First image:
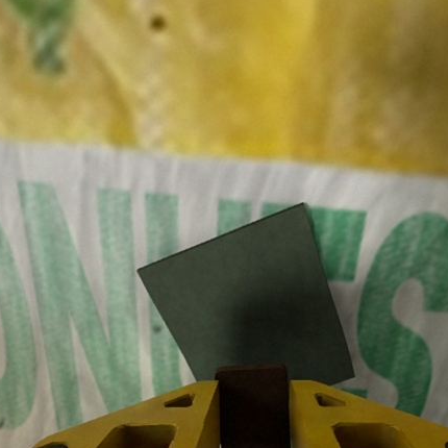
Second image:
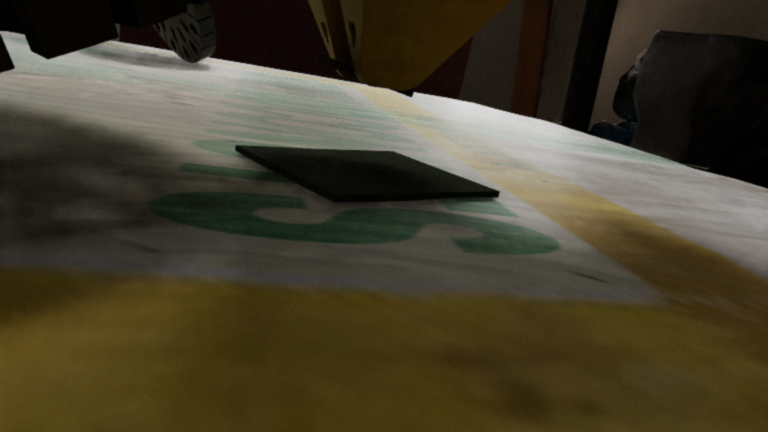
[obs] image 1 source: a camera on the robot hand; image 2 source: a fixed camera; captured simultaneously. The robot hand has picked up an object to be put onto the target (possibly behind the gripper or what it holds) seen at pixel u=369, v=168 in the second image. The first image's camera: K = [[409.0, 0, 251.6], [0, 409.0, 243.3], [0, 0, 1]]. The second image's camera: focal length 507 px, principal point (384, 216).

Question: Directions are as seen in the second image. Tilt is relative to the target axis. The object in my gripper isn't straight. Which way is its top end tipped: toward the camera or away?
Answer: Away from the camera.

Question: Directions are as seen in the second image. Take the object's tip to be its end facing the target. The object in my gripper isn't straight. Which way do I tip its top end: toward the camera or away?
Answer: Toward the camera.

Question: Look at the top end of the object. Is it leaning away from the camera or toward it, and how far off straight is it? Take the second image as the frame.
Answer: Away from the camera, 2 degrees

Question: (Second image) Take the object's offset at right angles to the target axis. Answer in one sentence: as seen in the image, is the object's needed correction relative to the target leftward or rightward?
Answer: Its needed correction is rightward.

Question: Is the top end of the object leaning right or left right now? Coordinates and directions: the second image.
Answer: Right

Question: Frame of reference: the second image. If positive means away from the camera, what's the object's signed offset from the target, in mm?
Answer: -1.7 mm

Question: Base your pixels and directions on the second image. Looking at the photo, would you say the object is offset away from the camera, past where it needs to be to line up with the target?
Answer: No
